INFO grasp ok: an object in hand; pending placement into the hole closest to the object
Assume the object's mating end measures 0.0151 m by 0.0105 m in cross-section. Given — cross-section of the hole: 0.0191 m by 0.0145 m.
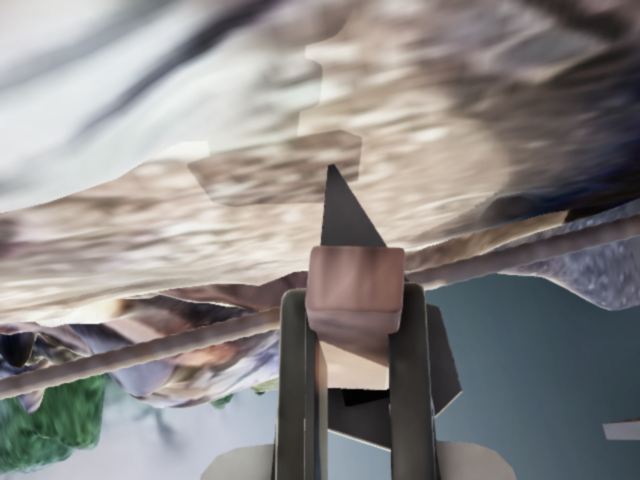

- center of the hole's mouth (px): (378, 365)
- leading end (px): (355, 366)
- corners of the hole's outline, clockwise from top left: (328, 342), (412, 323), (429, 388), (342, 407)
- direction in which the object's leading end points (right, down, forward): [0.06, 0.41, 0.91]
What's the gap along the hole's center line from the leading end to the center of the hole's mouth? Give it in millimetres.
Unclear from nearly end-on: probably 0 to 16 mm. A side view would help.
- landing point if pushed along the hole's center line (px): (356, 368)
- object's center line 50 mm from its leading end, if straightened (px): (350, 329)
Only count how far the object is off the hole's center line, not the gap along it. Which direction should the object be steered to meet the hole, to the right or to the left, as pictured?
It should be steered to the right.
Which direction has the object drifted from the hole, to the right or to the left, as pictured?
It has drifted to the left.
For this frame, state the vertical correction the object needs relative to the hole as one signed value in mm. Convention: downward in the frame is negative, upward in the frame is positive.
+0.6 mm
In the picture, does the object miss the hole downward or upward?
It misses downward in the picture.
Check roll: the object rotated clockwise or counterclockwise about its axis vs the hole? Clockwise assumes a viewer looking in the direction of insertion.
clockwise
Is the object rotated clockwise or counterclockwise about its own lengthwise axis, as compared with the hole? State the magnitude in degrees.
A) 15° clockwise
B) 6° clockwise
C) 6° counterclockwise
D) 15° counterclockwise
A
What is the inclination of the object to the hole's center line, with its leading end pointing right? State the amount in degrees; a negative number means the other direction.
0
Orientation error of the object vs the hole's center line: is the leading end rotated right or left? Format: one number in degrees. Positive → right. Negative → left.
0
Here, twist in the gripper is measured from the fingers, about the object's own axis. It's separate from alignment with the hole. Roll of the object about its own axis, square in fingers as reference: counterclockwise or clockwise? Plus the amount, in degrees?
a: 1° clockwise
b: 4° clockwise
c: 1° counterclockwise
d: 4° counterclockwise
b
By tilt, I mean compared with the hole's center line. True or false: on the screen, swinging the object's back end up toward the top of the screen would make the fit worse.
True
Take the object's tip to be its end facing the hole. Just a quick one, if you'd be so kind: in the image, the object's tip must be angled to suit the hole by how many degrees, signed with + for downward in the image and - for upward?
-8°
